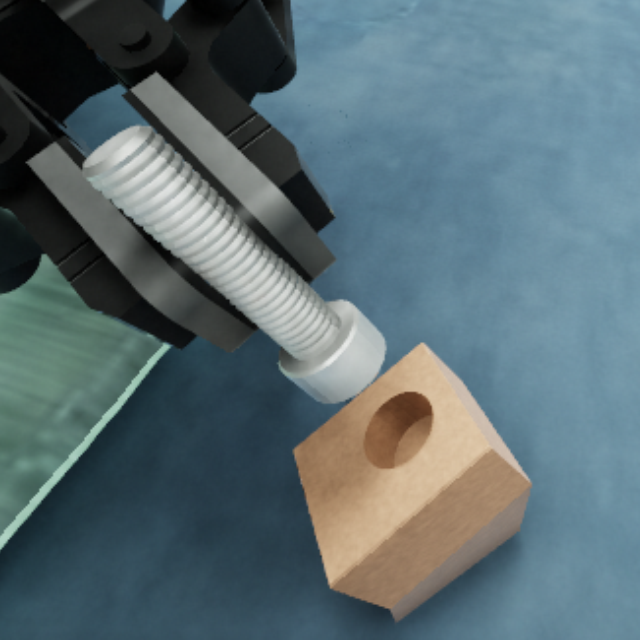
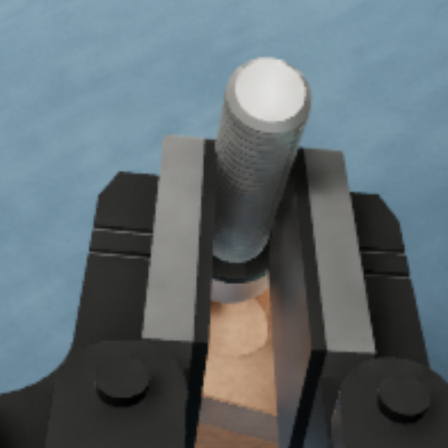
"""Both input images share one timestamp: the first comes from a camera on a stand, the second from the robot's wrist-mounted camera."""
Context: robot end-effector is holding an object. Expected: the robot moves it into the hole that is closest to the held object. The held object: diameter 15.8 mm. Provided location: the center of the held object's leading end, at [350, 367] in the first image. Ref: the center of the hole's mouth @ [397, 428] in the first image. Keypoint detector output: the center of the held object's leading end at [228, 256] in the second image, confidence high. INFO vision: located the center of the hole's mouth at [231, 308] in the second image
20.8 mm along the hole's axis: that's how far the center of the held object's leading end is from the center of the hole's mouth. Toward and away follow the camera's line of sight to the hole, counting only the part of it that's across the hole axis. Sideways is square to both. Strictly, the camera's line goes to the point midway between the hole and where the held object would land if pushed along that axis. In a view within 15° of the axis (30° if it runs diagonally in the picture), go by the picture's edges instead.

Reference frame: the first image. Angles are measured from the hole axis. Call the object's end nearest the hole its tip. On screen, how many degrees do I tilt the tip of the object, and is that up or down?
3°, up
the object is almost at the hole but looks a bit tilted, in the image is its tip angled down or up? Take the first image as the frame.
its tip is angled down.
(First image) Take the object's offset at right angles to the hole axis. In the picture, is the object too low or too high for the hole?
It's too high in the picture.
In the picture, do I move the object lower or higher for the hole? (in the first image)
Move it lower in the picture.
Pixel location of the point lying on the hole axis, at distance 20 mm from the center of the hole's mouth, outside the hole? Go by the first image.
[335, 382]
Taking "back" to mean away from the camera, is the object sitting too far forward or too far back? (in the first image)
too far forward
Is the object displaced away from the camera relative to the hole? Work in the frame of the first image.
No
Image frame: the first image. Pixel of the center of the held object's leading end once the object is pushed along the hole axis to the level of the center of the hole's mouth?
[413, 417]
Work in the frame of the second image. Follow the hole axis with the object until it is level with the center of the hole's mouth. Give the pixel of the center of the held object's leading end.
[210, 300]
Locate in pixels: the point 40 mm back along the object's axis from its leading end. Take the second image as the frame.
[259, 132]
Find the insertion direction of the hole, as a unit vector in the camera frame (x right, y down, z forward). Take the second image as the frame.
[-0.21, 0.36, 0.91]
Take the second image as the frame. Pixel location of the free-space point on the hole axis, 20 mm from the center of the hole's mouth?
[251, 267]
